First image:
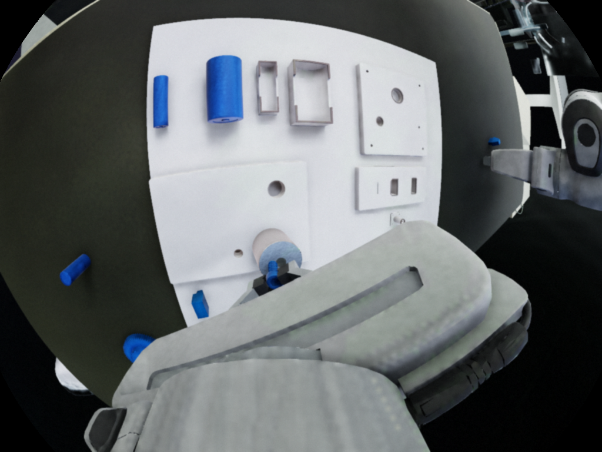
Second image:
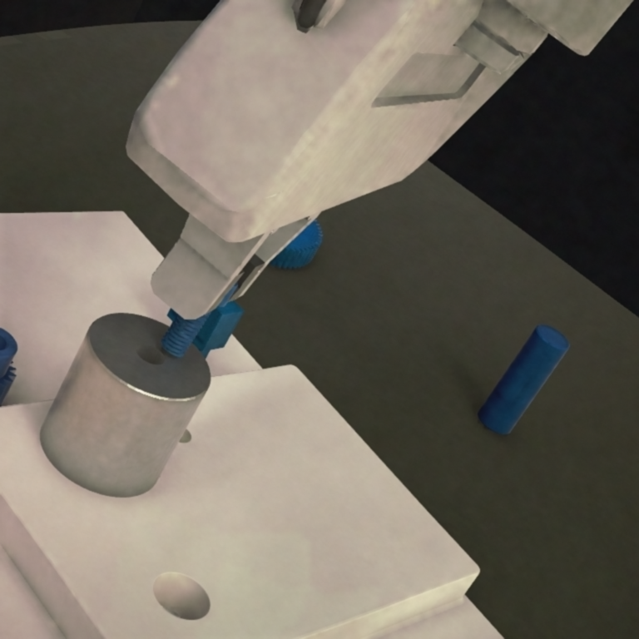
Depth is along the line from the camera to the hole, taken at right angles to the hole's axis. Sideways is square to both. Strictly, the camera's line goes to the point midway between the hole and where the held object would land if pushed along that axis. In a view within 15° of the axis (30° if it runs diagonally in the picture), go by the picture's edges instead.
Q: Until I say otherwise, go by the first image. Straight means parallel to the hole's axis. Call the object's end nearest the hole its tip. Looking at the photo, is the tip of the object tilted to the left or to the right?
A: To the right.
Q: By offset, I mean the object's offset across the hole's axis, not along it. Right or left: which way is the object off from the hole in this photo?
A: It's off to the left.
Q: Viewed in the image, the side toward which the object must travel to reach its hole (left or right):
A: Right
